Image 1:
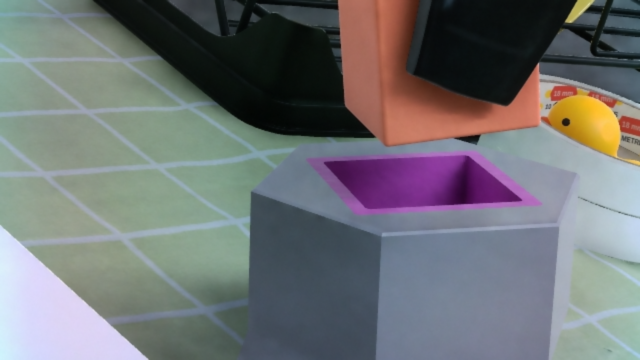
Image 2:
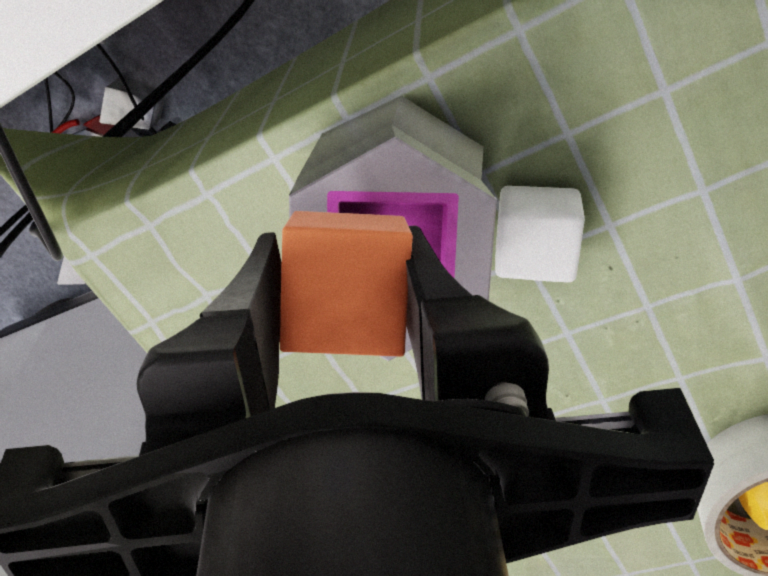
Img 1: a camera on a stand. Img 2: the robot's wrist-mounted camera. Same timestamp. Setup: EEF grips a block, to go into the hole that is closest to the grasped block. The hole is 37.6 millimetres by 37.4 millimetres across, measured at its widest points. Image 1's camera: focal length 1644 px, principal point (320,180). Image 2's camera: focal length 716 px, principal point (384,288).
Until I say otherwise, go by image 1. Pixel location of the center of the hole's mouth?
(420,180)

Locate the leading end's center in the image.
(439,117)

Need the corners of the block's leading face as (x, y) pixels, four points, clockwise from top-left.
(343,107), (488,88), (542,127), (384,149)

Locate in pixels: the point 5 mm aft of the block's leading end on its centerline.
(438,95)

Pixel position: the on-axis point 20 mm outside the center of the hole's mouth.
(424,98)

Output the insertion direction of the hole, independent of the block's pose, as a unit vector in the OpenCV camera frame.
[-0.03, 0.95, 0.29]

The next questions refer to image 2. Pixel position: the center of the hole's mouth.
(391,255)

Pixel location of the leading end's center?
(347,267)

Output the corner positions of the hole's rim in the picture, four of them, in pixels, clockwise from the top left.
(337,201), (448,203), (442,306), (337,305)

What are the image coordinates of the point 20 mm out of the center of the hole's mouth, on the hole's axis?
(393,273)

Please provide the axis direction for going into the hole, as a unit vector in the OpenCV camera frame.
[-0.03, -0.33, 0.94]

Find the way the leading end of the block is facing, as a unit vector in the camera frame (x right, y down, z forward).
[-0.04, -0.23, 0.97]

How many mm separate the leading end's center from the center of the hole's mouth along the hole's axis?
19 mm

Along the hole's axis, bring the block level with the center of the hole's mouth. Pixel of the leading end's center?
(348,250)

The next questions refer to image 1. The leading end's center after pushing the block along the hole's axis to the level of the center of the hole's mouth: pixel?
(434,200)

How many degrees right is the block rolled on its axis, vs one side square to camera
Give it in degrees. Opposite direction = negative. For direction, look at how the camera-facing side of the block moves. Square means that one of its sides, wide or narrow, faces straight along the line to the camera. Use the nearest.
17

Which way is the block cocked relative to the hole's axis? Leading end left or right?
right

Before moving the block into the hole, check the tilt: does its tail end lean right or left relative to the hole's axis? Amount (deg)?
left, 6°

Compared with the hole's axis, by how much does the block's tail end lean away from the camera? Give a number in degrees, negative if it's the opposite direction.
-1

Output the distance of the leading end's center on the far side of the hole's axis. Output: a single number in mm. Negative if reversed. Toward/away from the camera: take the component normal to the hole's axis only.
-15

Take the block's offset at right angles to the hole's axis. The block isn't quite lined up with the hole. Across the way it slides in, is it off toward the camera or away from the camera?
toward

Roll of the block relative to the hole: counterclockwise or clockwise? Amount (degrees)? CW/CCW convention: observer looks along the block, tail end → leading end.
clockwise, 2°

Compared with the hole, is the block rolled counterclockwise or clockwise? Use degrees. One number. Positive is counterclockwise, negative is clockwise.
-2
